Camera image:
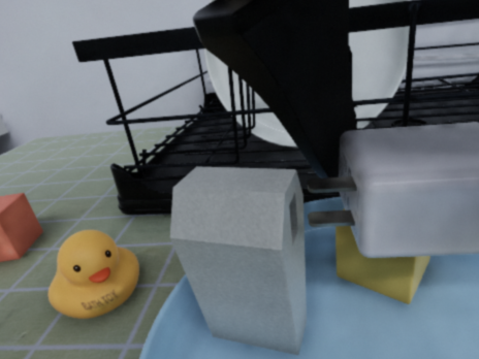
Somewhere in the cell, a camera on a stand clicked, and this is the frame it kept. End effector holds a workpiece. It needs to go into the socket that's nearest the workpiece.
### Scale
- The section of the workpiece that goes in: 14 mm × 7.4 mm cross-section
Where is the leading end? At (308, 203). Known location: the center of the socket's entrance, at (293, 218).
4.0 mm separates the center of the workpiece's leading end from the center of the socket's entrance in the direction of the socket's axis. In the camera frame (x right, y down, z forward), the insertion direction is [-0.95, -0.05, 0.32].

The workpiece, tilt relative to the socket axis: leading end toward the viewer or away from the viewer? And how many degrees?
13° toward
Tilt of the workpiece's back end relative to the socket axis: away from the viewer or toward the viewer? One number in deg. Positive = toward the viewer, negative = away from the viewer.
-13
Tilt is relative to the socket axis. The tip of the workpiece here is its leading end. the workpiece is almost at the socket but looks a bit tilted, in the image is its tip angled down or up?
its tip is angled down.
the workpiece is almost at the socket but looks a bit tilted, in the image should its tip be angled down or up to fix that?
its tip should be angled up.
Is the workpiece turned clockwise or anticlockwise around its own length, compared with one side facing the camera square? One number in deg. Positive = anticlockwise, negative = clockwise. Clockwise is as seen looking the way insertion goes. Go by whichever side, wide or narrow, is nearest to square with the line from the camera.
31
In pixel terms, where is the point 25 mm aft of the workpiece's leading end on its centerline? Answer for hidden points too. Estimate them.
(387, 199)
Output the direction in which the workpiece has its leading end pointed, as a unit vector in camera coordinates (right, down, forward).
[-1.00, 0.05, 0.08]
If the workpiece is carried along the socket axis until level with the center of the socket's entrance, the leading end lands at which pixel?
(295, 202)
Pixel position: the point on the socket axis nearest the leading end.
(306, 219)
